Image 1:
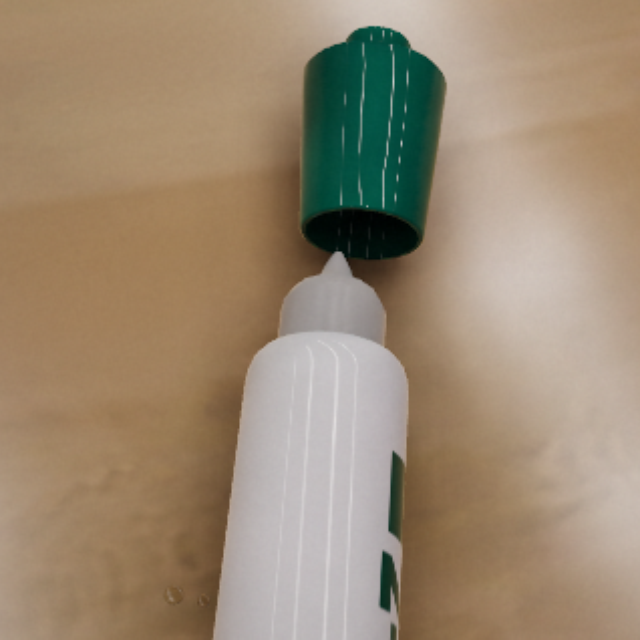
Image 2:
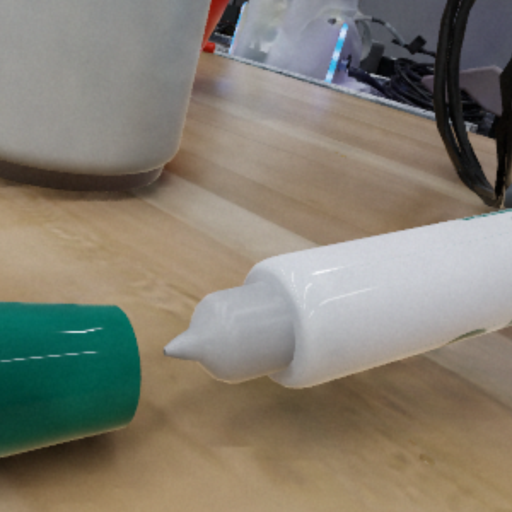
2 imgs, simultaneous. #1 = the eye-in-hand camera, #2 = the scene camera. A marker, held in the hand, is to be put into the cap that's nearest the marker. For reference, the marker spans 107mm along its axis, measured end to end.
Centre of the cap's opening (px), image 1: (361, 235)
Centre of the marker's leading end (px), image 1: (338, 254)
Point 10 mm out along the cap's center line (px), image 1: (355, 312)
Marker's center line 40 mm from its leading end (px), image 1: (311, 588)
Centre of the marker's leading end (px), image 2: (164, 352)
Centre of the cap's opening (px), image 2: (117, 365)
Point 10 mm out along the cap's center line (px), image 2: (187, 357)
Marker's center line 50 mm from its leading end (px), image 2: (464, 276)
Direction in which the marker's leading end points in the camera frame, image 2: [-0.91, 0.16, -0.38]
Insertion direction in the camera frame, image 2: [-0.89, 0.00, -0.46]
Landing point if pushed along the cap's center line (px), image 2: (130, 355)
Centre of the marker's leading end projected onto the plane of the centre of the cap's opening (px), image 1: (341, 219)

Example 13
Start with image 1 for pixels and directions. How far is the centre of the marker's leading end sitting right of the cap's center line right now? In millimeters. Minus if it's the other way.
-2.6

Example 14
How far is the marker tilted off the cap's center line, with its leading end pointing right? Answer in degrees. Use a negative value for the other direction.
-1

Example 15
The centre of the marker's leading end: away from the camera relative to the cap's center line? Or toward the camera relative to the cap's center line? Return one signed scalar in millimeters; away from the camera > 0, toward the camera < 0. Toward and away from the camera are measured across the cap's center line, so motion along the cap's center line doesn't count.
-3.9

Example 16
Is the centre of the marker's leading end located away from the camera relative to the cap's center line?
No

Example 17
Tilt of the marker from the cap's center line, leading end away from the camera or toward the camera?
Away
